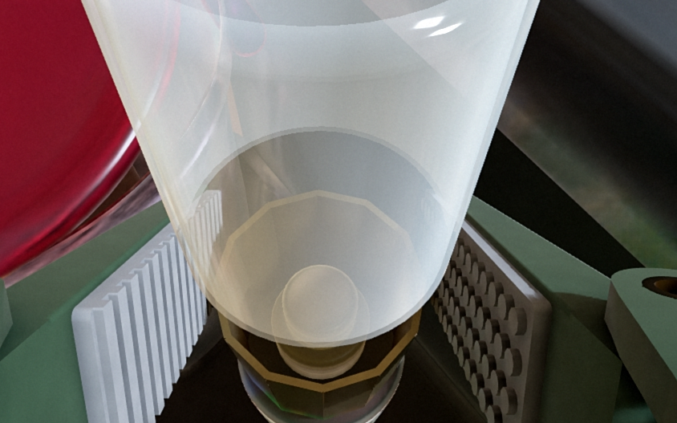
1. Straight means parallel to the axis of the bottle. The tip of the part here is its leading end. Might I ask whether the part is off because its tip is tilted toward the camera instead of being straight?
Yes

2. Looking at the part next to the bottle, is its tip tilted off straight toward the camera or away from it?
Its tip is tilted off toward the camera.

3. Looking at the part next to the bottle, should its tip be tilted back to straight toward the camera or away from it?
Its tip should be tilted back away from the camera.

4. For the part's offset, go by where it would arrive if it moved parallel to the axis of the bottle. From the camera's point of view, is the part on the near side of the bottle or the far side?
The far side.
